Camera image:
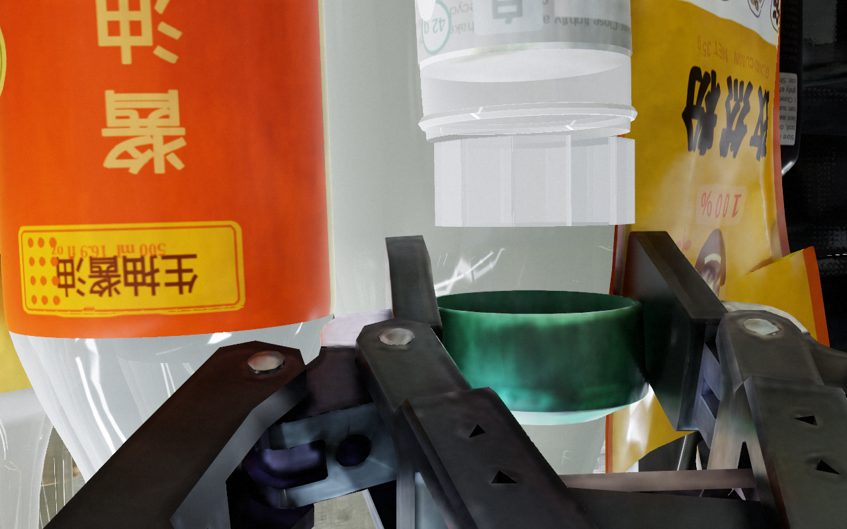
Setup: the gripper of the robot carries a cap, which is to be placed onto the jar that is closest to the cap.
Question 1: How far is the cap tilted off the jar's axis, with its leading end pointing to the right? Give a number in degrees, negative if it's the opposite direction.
+1
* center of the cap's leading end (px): (530, 300)
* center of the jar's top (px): (531, 225)
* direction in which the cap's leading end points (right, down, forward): [-0.01, -1.00, -0.07]
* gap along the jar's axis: 13.9 mm
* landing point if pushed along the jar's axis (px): (528, 225)
